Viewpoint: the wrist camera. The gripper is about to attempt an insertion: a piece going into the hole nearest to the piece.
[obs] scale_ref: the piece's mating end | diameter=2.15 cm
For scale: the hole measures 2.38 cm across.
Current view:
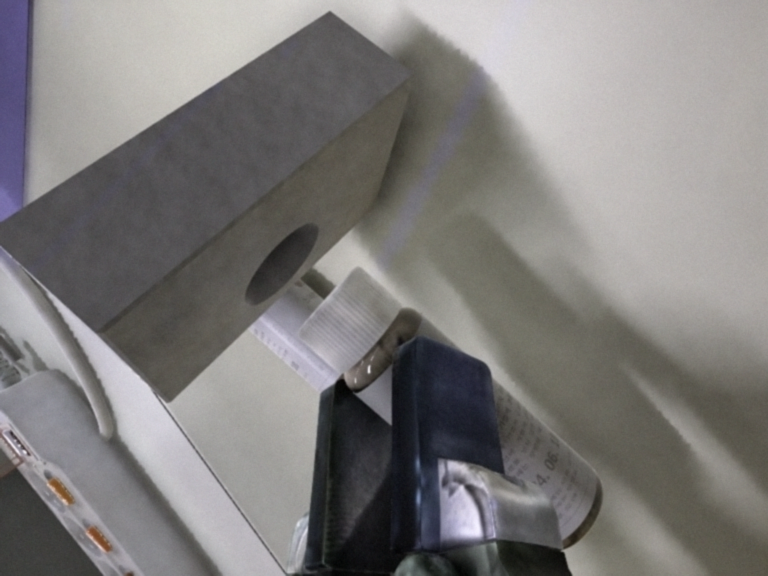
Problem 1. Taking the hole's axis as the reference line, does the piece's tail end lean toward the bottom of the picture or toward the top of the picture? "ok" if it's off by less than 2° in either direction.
ok
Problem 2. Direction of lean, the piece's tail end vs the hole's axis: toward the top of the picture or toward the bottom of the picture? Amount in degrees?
1° down
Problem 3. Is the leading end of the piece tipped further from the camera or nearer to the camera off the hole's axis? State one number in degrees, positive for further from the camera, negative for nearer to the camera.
-13
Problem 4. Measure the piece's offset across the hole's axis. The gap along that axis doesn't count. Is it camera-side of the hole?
No.
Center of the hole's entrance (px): (283, 265)
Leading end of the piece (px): (326, 298)
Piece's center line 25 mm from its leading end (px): (408, 370)
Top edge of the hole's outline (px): (317, 225)
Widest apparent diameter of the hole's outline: 106 px
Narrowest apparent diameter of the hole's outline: 32 px
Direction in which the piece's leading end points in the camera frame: [-0.74, -0.66, -0.10]
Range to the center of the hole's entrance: 11.4 cm
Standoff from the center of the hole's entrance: 12 mm
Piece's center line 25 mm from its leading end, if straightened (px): (412, 370)
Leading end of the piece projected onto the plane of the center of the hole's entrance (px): (286, 265)
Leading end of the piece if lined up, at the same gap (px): (324, 299)
